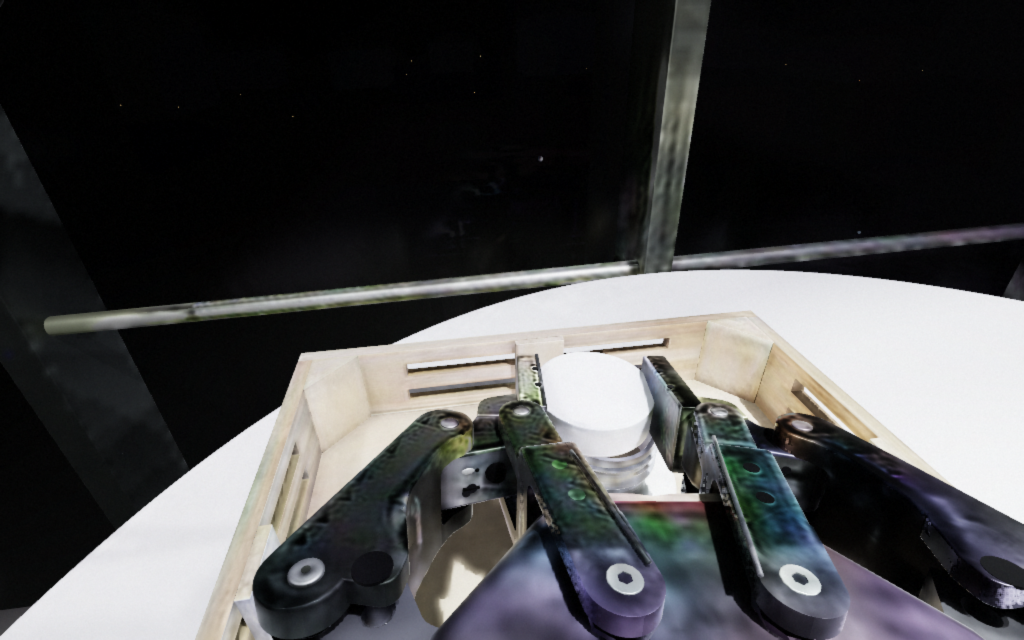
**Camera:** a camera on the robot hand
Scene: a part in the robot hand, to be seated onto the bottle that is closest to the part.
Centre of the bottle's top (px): (607, 424)
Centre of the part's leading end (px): (590, 412)
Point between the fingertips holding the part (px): (587, 379)
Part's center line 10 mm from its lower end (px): (593, 390)
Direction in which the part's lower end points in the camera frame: [-0.02, 0.85, 0.53]
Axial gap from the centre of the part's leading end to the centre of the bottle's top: 11 mm
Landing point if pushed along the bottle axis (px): (587, 436)
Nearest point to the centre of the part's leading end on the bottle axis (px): (610, 401)
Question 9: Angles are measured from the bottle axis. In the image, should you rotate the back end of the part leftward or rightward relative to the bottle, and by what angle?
Leftward, 2°
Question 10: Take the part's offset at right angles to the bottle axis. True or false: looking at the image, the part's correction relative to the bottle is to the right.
True
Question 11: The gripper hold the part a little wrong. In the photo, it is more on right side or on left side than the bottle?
Left side
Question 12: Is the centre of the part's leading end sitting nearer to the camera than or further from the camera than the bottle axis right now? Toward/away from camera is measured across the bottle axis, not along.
Nearer
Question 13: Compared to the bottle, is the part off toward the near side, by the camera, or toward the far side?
Toward the near side, 8 mm.
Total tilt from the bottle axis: 2°
